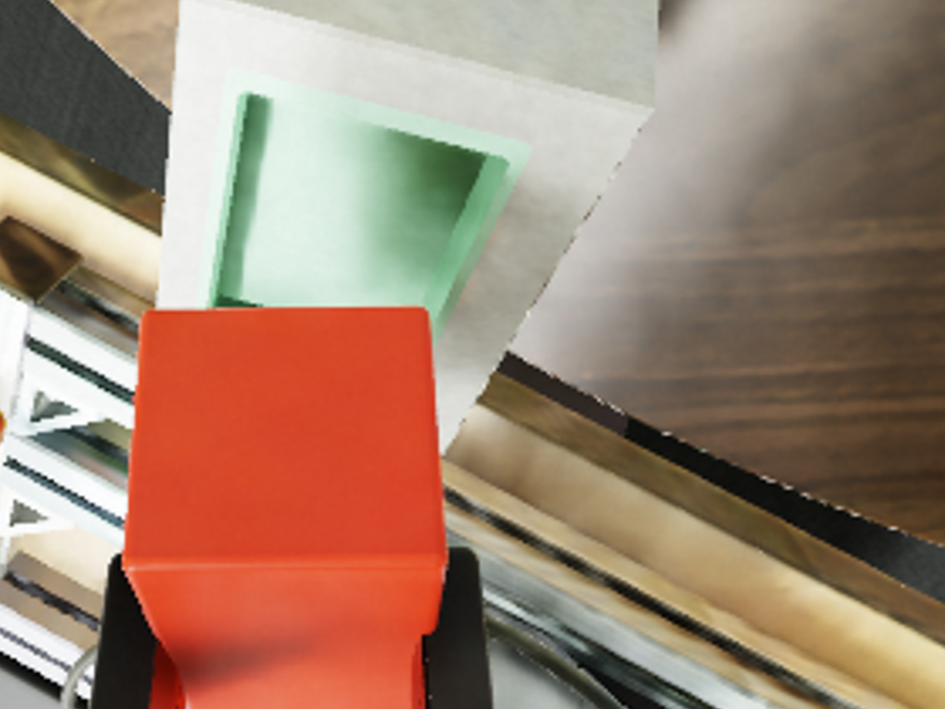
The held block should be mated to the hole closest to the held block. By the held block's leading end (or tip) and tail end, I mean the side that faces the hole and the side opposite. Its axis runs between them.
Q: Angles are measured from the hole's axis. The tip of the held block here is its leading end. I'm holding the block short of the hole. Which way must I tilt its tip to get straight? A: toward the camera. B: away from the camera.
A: A
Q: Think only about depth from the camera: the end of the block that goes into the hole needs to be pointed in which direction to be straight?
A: Toward the camera
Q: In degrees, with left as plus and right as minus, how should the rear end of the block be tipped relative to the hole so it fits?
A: +10°
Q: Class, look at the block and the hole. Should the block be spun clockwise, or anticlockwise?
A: clockwise
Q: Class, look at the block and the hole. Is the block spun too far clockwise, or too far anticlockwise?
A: anticlockwise
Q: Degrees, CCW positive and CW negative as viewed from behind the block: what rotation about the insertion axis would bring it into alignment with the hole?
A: -11°
